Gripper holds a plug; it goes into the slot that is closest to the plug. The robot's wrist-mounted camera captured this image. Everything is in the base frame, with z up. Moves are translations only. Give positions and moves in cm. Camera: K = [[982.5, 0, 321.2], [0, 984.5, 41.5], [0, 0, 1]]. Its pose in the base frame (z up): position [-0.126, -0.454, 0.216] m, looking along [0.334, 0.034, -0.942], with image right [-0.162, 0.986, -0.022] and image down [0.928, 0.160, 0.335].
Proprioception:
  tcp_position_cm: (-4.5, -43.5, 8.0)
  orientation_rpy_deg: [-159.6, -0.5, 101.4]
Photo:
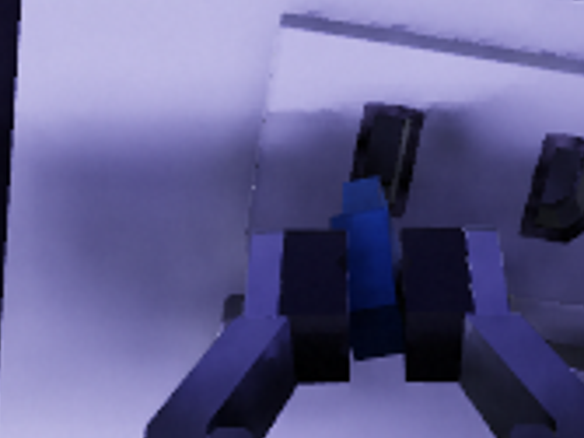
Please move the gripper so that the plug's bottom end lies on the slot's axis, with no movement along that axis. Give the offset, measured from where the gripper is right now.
(-0.1, 0.3, 0.0)

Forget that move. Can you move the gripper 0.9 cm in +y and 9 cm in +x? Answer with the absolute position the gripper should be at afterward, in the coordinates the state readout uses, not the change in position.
(4.5, -42.6, 8.0)

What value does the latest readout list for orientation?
[-159.6, -0.5, 101.4]
